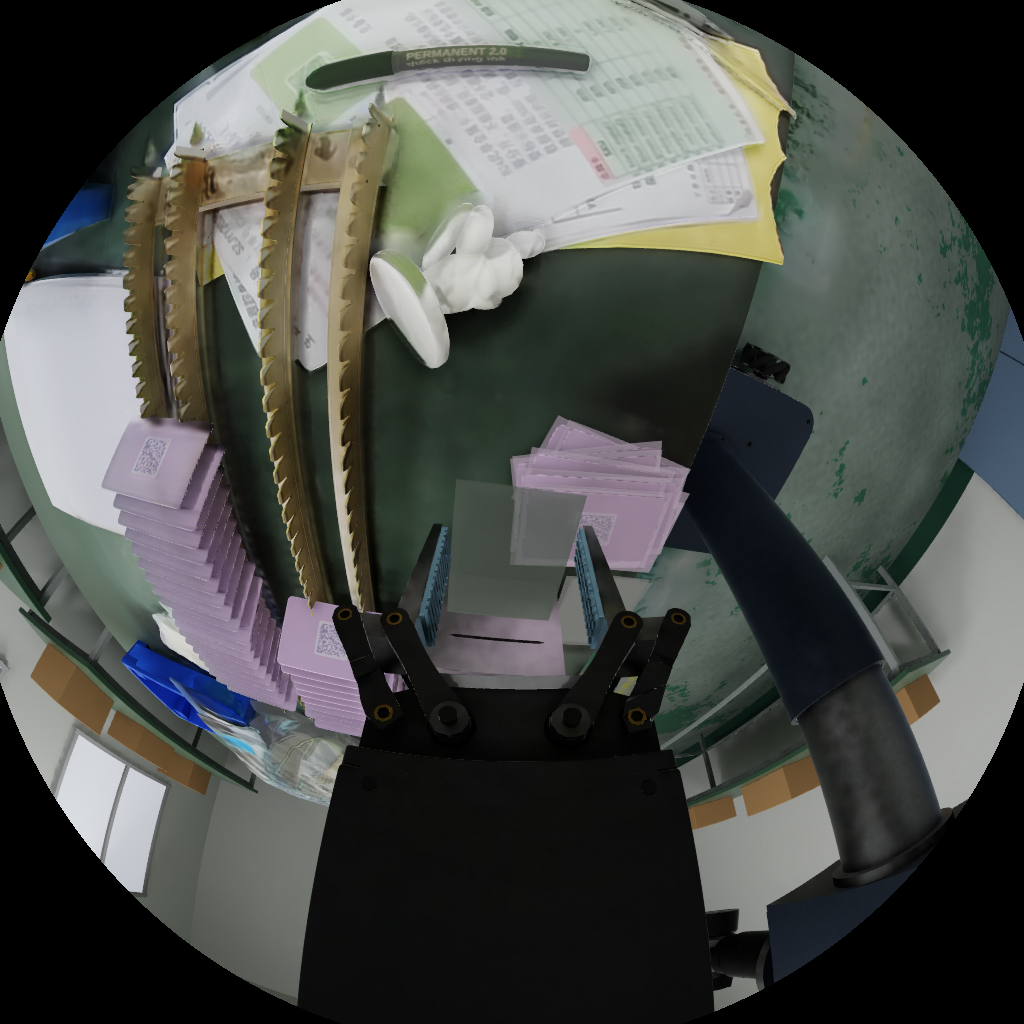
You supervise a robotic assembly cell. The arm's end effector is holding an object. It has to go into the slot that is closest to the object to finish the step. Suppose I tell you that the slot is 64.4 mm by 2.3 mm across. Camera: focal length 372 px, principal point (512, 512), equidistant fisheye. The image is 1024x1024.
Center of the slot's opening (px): (497, 639)
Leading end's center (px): (498, 616)
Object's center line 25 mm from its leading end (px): (503, 588)
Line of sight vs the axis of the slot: 34 degrees
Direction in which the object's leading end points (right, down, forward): [-0.15, 0.84, 0.52]
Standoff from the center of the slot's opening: 25 mm
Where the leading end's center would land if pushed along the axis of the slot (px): (494, 638)
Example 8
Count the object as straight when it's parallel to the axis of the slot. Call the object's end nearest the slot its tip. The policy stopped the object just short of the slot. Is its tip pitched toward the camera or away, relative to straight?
Its tip is pitched toward the camera.
